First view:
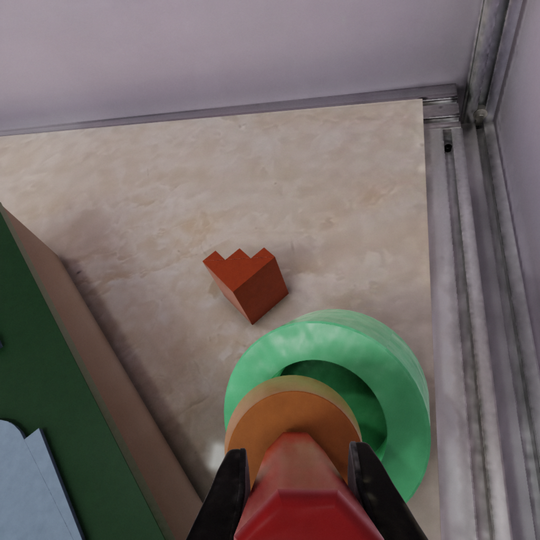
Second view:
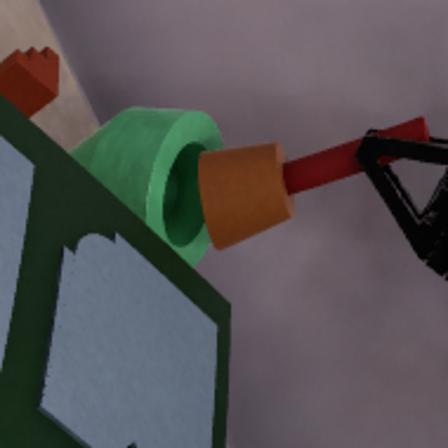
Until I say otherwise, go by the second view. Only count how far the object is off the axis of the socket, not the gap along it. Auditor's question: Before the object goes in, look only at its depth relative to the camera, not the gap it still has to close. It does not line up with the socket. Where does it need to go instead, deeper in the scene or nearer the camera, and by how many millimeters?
Deeper in the scene, 6.4 mm
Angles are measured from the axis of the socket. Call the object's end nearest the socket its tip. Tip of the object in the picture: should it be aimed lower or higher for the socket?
higher
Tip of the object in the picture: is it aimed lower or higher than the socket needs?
lower
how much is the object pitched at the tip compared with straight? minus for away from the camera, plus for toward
+15°
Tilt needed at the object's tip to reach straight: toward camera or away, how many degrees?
Away, 15°
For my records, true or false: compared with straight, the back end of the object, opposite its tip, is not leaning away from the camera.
False
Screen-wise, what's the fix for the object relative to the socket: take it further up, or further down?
Take it further up on the screen.
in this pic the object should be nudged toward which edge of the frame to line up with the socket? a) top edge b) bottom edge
a
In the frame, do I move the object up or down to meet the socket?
up
